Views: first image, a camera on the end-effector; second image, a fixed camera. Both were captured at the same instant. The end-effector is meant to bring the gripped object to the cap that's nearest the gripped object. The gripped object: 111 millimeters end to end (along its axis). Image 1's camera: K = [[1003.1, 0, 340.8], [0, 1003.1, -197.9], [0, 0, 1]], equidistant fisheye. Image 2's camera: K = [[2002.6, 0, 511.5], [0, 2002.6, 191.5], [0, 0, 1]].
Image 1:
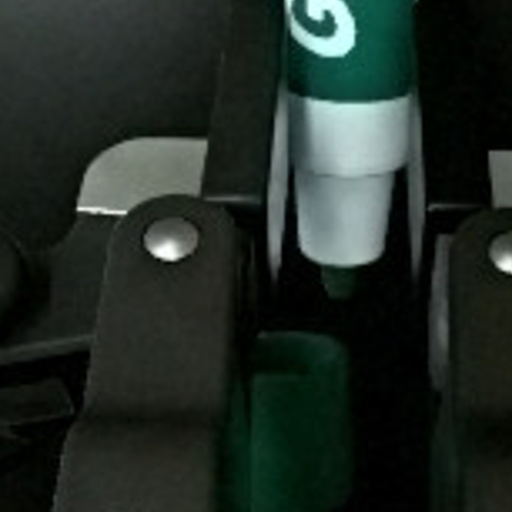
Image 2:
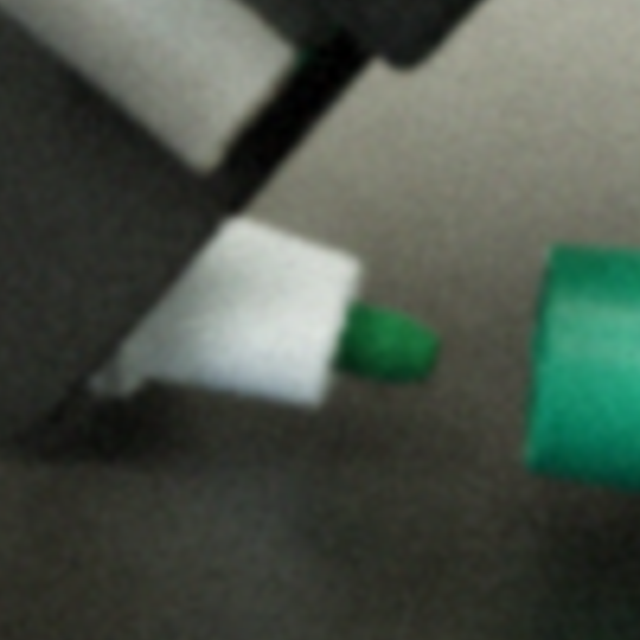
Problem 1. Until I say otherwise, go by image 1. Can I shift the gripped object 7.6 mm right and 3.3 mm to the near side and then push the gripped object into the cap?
No. That move goes the wrong way. Swing the gripped object's back end 3.8° left and 8.1° to the far side, pivoting on its leading end. Shift the gripped object 7.6 mm left and 3.3 mm to the near side. Then guide it straight in.

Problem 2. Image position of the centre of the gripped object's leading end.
(340, 294)

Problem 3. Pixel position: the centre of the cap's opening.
(286, 353)

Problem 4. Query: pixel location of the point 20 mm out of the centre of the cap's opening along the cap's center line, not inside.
(277, 214)

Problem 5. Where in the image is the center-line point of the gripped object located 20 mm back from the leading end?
(344, 160)

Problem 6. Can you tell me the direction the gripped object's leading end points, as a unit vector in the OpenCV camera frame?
[-0.03, 1.00, 0.01]

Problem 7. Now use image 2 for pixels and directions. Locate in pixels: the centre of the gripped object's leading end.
(436, 360)

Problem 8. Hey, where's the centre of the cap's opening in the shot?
(538, 355)

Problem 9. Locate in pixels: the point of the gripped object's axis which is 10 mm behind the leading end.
(303, 324)

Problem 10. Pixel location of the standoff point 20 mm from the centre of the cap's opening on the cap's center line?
(247, 324)

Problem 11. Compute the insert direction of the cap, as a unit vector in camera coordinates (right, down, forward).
[0.99, 0.11, 0.02]

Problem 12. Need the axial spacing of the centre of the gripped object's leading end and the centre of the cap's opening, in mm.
7.0

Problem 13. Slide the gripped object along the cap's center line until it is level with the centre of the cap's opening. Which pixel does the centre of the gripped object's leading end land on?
(531, 370)

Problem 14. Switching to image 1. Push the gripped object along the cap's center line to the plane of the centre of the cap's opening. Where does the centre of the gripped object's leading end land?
(342, 341)
